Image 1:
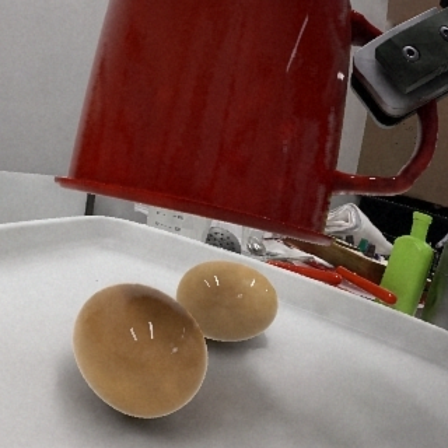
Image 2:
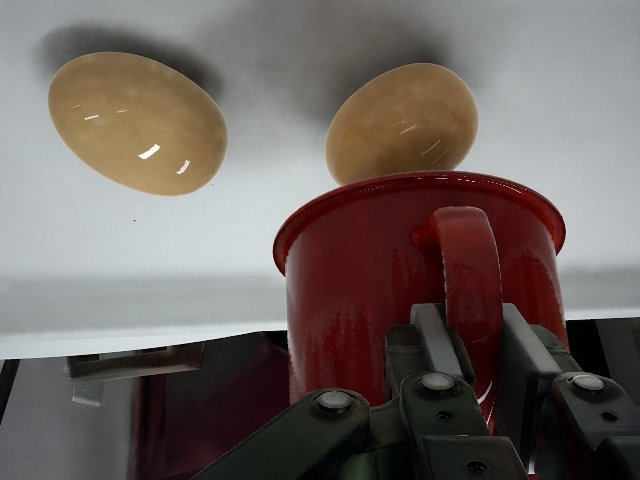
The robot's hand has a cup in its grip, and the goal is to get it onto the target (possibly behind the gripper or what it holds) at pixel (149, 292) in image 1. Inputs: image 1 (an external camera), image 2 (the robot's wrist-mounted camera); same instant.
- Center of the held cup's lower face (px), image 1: [196, 212]
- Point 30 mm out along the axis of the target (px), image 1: [166, 206]
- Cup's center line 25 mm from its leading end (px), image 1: [210, 138]
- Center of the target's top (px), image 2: [412, 181]
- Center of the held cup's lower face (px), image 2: [414, 243]
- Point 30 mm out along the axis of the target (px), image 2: [424, 255]
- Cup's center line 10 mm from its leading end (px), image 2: [417, 271]
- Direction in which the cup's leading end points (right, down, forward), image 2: [-0.02, -0.89, 0.46]
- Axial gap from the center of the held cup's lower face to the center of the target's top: 29.9 mm
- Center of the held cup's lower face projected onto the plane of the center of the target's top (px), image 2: [402, 167]
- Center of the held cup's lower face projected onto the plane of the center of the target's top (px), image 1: [177, 297]
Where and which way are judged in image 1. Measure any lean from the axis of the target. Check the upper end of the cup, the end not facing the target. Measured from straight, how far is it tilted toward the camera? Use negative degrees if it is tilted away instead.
-3°
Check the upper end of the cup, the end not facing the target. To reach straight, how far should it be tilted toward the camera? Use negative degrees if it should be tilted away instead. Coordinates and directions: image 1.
3°
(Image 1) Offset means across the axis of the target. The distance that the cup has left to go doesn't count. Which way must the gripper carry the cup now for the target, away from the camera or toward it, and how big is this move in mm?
Toward the camera, 1.4 mm.
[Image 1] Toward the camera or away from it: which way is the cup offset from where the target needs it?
Away
